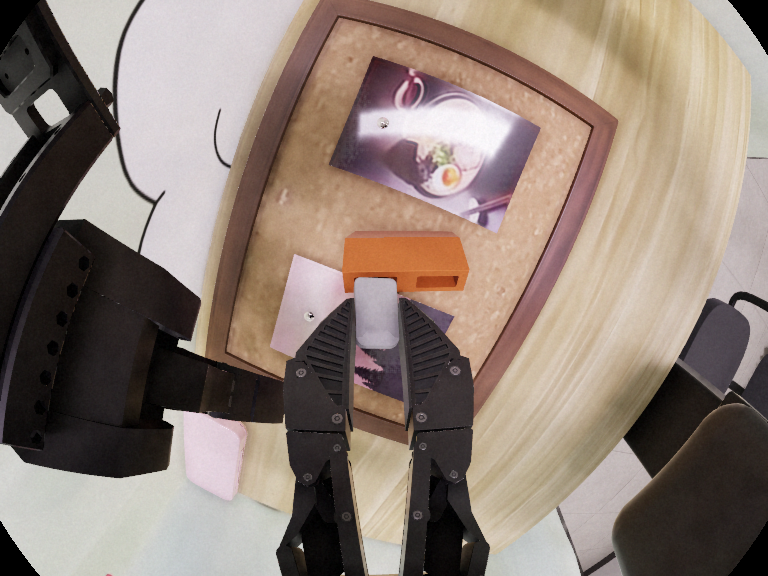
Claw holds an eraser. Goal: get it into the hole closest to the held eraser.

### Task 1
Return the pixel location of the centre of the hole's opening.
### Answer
(375, 282)
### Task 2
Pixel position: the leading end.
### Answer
(374, 281)
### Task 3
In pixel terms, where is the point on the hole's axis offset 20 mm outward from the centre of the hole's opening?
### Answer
(376, 308)
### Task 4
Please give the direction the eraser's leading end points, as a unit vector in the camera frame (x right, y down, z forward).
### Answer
[-0.05, -0.84, 0.54]
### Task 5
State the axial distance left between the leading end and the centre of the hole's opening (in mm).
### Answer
4.1
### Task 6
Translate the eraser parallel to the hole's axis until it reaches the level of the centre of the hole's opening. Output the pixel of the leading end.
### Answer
(374, 276)
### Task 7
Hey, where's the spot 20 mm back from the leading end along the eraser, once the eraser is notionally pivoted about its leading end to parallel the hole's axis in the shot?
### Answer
(375, 307)
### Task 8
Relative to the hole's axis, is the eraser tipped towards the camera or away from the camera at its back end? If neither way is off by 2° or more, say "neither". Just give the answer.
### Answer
Away
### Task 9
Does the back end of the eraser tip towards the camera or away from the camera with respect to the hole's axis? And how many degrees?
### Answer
8° away
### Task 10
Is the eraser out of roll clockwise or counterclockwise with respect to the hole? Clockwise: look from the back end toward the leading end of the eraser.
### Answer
Clockwise
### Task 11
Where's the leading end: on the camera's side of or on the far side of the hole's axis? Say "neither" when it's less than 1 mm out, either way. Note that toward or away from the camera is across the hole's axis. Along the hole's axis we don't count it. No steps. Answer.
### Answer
Camera's side
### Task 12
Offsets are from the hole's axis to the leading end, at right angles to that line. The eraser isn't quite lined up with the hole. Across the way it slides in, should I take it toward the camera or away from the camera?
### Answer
away
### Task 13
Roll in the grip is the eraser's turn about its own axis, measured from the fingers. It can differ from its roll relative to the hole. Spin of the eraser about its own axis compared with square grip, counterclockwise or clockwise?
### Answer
Clockwise
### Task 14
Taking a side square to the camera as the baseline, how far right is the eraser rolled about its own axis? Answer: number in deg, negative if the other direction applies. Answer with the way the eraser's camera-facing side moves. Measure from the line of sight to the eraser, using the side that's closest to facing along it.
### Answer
9
